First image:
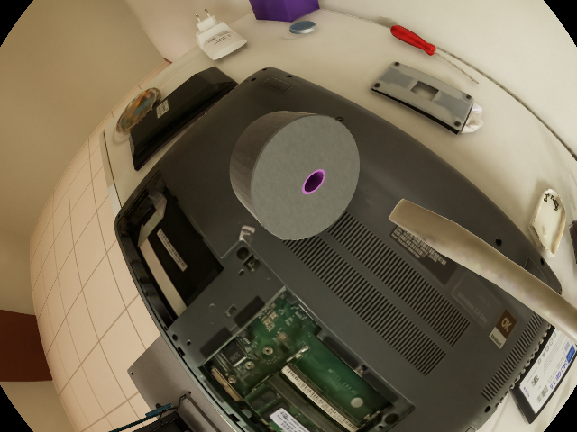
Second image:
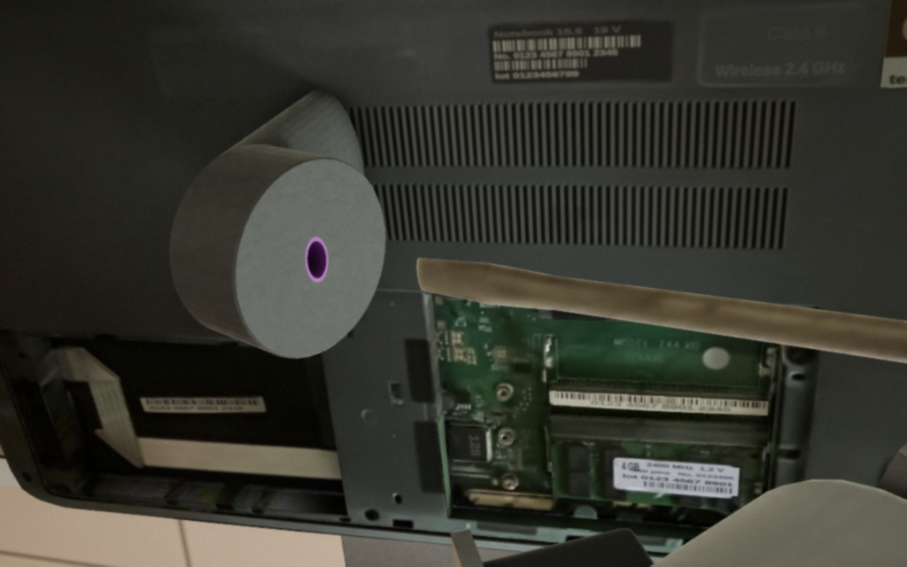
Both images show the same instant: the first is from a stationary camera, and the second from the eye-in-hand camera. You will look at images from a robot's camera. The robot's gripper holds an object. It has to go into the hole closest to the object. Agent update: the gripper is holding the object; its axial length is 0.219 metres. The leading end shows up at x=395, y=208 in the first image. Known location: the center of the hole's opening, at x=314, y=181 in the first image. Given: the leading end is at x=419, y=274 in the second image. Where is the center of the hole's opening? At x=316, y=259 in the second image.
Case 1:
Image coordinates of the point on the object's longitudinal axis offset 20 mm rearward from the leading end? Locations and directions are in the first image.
x=460, y=244

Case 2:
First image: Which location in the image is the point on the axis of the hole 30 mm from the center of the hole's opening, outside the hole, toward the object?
x=378, y=216

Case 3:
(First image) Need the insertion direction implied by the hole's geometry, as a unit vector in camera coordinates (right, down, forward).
[-0.50, -0.42, 0.76]

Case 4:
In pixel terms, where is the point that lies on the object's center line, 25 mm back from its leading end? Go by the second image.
x=523, y=287

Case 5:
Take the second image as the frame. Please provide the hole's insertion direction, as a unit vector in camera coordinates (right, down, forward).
[-0.78, -0.22, 0.59]

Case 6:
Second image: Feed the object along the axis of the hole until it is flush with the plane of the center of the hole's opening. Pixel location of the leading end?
x=312, y=244

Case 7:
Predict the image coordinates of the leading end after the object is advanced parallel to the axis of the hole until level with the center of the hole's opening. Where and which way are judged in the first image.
x=321, y=172

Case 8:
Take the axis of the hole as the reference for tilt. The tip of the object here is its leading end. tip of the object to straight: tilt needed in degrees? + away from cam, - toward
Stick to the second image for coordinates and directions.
+3.7°

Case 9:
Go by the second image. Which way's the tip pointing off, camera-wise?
Toward the camera.

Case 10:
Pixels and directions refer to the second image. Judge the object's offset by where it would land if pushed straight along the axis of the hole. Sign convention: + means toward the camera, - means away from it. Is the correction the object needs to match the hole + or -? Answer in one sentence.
The correction is -.

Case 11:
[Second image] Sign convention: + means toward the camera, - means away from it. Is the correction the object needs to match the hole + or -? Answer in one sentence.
The correction is -.

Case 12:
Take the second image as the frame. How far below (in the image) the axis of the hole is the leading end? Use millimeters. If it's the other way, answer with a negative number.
-3.2

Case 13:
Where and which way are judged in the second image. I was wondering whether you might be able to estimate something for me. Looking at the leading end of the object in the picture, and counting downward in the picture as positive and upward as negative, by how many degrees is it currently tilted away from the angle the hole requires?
+6.9°

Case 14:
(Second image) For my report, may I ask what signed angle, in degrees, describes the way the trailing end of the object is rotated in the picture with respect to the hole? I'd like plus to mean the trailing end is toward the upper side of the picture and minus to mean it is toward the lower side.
+6.9°

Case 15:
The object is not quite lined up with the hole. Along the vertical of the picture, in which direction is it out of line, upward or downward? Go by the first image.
Upward

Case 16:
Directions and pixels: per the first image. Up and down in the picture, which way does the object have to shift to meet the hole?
Down

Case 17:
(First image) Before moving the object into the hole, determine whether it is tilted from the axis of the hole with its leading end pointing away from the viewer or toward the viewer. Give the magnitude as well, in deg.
7.8° toward

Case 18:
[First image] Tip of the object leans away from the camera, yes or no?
No
